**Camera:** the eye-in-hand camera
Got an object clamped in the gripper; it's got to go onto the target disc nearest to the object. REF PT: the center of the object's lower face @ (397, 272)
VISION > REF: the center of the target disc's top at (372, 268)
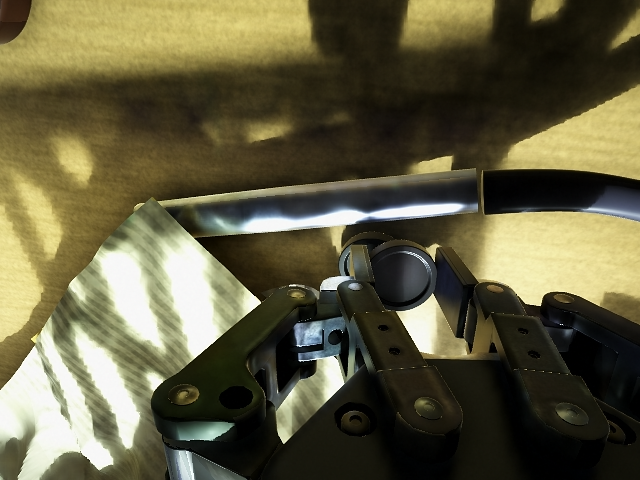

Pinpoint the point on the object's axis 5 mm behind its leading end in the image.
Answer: (399, 278)
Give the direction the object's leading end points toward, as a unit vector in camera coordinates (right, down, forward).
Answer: [0.02, -0.38, 0.92]
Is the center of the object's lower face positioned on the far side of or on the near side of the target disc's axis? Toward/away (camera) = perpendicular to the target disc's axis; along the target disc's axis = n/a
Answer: Near side
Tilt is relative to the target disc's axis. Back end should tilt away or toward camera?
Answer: away
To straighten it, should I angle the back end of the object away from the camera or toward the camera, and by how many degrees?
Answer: Away from the camera, 8 degrees
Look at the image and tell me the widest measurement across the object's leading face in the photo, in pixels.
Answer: 73 px
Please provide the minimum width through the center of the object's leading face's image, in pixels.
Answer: 64 px
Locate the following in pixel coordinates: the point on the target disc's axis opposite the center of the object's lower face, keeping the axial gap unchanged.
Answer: (370, 275)
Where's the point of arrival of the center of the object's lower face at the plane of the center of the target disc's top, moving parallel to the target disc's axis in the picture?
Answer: (398, 265)
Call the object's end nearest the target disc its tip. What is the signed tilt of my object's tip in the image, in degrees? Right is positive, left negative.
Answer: -11°
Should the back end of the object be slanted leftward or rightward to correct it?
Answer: It should be slanted leftward.
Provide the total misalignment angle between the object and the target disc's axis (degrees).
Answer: 13°
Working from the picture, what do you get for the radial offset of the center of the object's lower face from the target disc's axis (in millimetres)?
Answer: 12.0 mm
